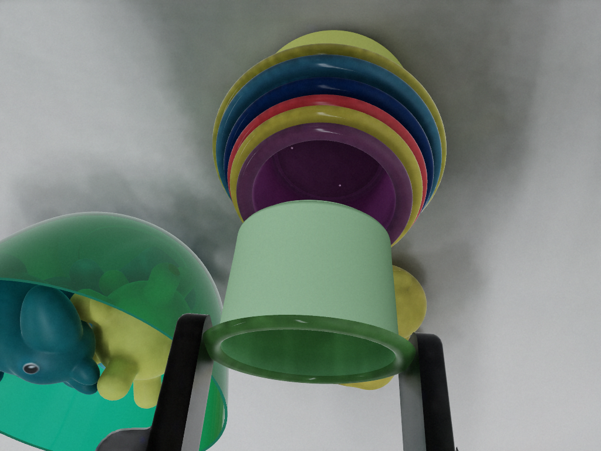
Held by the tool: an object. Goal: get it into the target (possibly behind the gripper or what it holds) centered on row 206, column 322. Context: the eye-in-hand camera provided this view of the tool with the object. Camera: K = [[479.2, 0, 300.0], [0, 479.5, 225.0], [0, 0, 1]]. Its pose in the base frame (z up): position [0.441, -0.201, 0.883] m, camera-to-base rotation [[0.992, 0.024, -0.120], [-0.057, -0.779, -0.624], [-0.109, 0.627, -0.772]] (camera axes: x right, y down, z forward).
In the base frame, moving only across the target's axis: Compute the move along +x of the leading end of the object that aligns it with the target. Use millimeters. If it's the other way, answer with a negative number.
+1
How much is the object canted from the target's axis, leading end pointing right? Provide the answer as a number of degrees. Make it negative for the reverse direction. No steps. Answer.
-4
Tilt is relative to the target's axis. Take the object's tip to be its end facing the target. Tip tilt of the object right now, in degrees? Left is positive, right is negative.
+4°
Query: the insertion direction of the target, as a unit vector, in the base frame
[0.00, 0.00, -1.00]
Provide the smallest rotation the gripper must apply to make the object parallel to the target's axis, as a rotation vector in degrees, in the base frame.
[-20, -1, 0]
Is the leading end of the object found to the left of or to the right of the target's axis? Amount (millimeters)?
left, 1 mm
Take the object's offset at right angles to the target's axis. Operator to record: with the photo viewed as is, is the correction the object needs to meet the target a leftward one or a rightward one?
Rightward
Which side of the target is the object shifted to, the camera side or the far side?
The camera side, 4 mm.
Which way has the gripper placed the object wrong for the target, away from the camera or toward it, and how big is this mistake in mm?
Toward the camera, 4 mm.
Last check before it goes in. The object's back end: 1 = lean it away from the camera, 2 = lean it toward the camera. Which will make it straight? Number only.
2
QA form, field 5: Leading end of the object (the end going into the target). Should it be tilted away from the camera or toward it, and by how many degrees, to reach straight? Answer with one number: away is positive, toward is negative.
20°
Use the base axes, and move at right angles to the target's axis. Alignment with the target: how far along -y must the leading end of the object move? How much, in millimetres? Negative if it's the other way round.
+4
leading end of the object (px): [313, 236]
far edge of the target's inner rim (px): [315, 260]
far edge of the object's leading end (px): [308, 267]
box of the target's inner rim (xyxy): [249, 141, 397, 259]
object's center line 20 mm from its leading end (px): [310, 299]
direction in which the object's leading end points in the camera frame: [0.06, -0.86, 0.51]
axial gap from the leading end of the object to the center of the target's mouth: 20 mm
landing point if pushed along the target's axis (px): [319, 196]
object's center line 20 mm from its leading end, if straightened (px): [307, 285]
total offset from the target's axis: 4 mm
